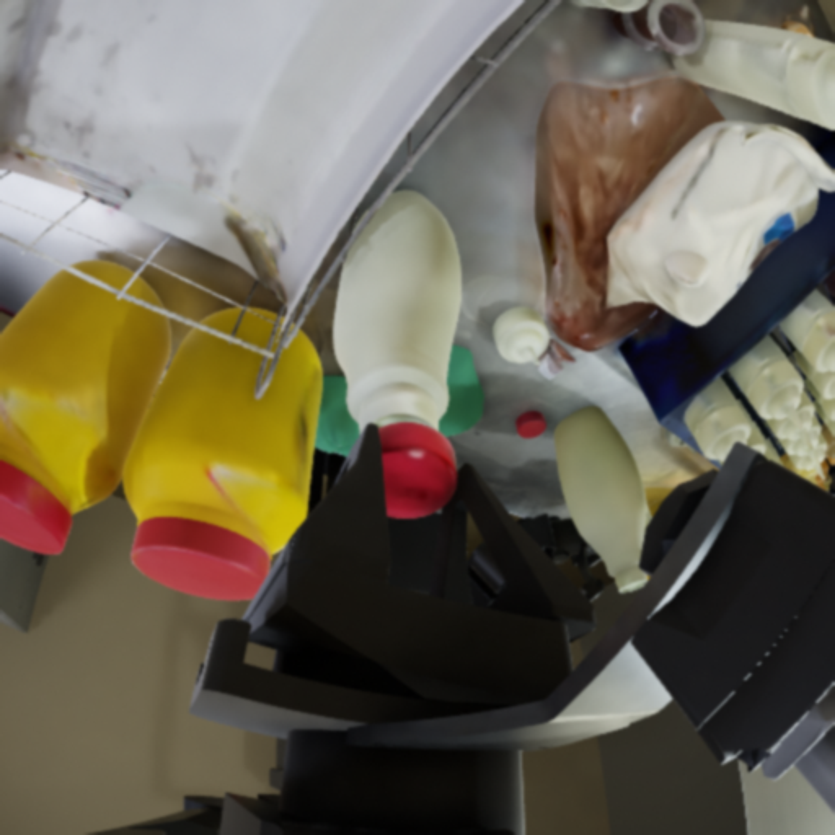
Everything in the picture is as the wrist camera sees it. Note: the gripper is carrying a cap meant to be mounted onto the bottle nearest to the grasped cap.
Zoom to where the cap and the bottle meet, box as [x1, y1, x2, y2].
[310, 350, 490, 530]
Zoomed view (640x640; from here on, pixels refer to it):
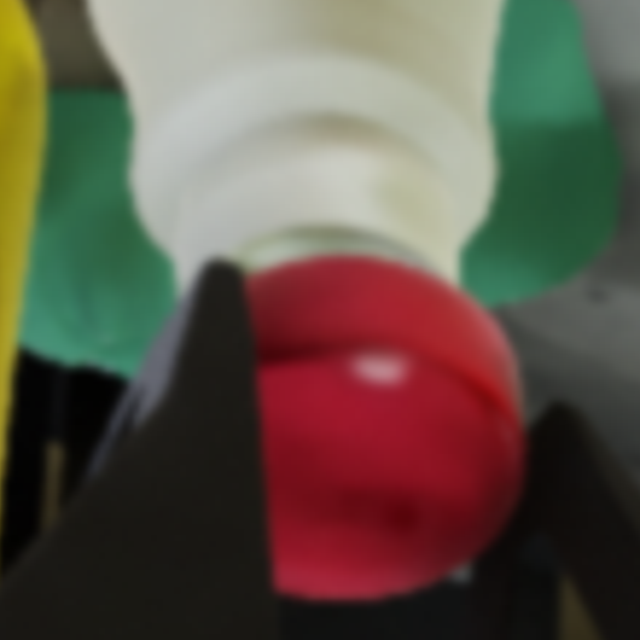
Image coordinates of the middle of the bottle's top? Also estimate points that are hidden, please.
(319, 323)
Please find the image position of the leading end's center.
(342, 395)
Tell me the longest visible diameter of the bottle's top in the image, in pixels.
283 px
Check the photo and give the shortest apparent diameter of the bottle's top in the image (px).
178 px
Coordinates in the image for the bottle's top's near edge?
(314, 227)
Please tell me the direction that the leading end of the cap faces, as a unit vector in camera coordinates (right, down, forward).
[-0.03, -0.58, 0.81]
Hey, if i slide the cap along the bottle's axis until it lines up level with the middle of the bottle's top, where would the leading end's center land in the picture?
(337, 299)
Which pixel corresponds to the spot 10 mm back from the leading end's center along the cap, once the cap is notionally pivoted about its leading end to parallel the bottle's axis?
(346, 472)
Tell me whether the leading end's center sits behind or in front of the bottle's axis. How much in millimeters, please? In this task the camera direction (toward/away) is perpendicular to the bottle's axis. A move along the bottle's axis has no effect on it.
in front, 4 mm
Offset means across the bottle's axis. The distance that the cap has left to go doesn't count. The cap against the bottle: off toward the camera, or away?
toward the camera
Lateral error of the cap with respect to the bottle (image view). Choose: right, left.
Right
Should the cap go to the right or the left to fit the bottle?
It should go to the left.
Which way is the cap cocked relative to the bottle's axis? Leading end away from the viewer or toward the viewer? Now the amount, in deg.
away, 12.4 degrees
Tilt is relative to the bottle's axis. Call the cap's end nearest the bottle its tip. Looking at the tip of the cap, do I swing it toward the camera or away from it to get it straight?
Toward
